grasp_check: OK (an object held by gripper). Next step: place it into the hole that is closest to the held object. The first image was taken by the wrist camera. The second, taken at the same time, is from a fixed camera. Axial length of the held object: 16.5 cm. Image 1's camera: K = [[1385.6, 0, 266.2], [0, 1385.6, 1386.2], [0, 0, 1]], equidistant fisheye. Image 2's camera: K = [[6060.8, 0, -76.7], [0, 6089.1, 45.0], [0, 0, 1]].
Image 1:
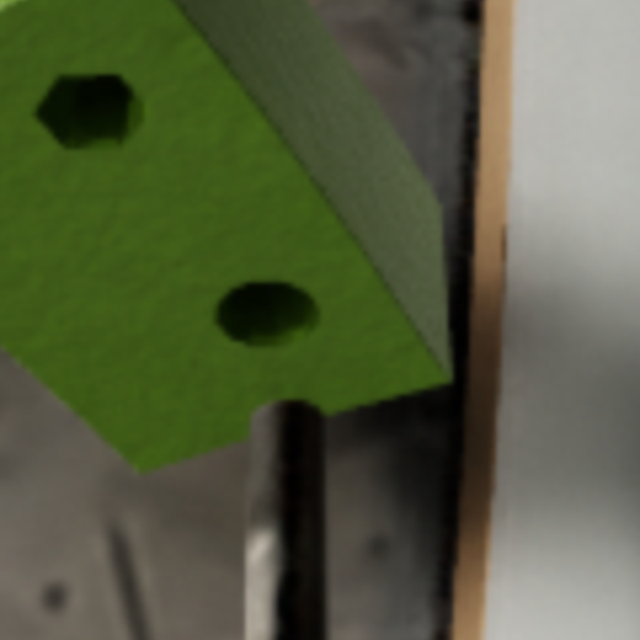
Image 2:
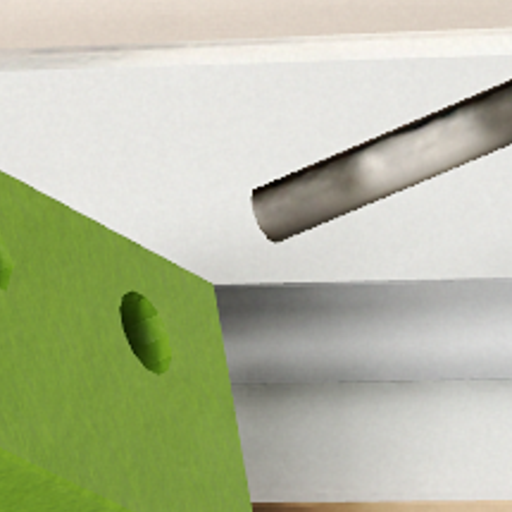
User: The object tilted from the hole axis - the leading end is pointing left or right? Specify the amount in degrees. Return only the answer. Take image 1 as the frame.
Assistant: 0.5 deg left
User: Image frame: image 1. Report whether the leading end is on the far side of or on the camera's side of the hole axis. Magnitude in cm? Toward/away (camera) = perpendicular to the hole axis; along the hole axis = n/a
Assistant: 0.63 cm to the camera's side
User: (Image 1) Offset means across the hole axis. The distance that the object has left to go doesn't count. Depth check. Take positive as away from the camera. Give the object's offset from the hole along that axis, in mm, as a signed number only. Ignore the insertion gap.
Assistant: -6.3
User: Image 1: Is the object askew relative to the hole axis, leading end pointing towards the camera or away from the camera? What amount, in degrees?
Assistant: 1.9 deg towards
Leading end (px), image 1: (288, 422)
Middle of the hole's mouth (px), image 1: (267, 315)
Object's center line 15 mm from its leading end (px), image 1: (286, 552)
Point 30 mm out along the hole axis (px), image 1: (259, 535)
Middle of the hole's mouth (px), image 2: (145, 332)
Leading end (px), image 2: (266, 215)
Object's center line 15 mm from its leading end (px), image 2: (377, 168)
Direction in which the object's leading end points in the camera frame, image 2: [-0.81, 0.37, 0.45]
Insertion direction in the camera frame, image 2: [-0.79, 0.38, 0.47]
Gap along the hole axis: 2.11 cm
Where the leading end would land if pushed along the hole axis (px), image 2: (118, 283)
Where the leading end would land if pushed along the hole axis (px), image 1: (292, 273)
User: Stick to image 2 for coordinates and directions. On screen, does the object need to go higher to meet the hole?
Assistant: No
